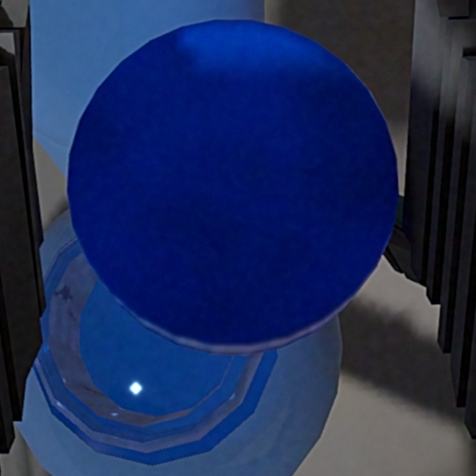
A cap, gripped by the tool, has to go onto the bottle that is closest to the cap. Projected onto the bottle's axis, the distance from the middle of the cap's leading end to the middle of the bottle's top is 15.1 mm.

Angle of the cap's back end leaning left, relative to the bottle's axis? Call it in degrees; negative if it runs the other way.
0
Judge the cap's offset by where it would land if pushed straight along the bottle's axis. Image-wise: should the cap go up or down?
Down
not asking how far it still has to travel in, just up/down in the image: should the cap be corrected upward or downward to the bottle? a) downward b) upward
a
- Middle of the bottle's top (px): (143, 322)
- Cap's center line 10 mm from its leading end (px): (231, 178)
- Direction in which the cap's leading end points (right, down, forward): [0.04, 0.31, 0.95]
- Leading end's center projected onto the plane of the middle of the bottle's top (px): (229, 222)
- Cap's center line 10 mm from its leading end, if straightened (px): (232, 178)
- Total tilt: 0°
